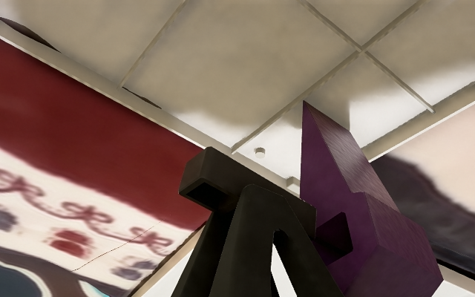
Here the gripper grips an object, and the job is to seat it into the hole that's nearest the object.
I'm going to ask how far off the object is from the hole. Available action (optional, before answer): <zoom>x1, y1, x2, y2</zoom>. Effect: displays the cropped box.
<zoom>100, 17, 380, 297</zoom>
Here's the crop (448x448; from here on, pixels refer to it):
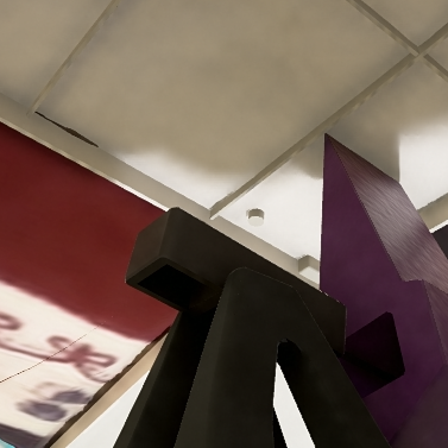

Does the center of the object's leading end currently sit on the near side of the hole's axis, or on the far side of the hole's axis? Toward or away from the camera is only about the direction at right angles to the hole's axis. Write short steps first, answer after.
Leading end at (324,339), hole at (365,359)
Gap along the axis ≈ 9.1 mm
Pushed straight in, it lands at (355,355)
Its miss has a component of 11.1 px to the far side
Scale that way ≈ 3.22 px/mm
Offset = 11.1 / 3.22 = 3.4 mm
So: far side

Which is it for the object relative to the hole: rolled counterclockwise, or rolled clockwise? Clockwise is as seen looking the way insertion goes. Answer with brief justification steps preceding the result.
Across its leading end, its midline runs from (322,365) to (325,314)
Matched to the hole, that would run from (326,362) to (321,317)
So it's rolled about 12° clockwise
So: clockwise

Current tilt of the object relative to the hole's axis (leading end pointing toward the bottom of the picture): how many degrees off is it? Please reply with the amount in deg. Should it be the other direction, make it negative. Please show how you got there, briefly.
Leading end at (324,339)
30 mm back along its center line: (209,275)
If it were straight, that would be at (207,280)
The difference has a component of 4.6 px toward the top of the picture
At about 5.34 px/mm, that's 4.6 / 5.34 = 0.9 mm
Its rear end leans asin(0.9 / 30) = 2° that way, so its leading end points toward the bottom of the picture
So: 2

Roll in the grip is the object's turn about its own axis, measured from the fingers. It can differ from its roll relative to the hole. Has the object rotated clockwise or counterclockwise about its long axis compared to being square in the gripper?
clockwise

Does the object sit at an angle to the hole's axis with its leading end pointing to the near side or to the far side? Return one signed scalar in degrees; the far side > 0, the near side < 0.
0
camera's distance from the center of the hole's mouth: 14.3 cm
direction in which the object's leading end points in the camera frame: [0.78, 0.48, 0.40]
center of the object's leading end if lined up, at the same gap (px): (333,343)
